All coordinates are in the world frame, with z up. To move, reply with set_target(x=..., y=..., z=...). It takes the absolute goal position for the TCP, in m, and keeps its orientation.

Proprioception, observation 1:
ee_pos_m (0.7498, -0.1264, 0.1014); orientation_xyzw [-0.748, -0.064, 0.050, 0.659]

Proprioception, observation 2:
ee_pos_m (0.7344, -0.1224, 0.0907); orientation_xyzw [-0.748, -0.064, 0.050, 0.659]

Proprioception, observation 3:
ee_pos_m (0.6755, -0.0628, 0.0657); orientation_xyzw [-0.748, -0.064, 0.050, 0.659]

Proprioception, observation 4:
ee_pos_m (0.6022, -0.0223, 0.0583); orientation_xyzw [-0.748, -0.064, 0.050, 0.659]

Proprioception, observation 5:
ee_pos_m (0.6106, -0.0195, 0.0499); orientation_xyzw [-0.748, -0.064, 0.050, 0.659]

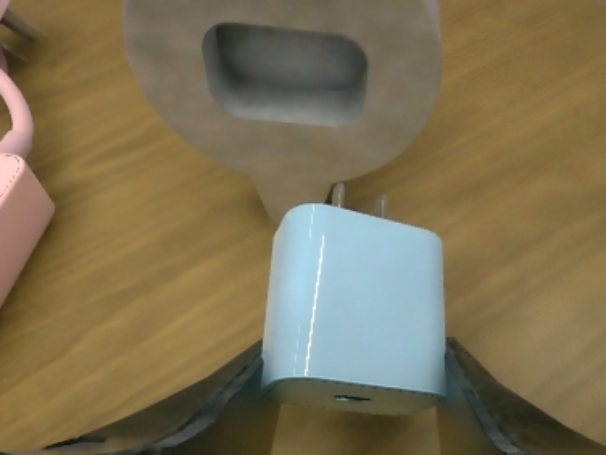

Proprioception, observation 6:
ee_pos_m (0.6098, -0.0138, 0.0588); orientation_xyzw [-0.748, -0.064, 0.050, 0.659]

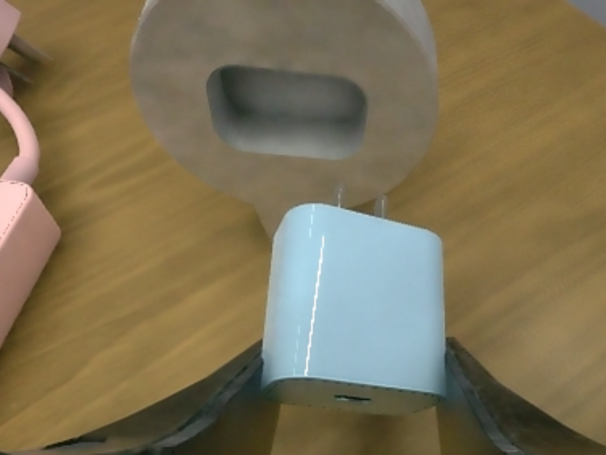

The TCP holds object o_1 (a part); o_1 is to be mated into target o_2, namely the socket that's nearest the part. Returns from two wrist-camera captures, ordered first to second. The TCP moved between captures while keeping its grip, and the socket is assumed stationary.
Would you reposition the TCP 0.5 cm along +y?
set_target(x=0.6098, y=-0.0088, z=0.0588)
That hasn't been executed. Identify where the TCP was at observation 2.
(0.7344, -0.1224, 0.0907)
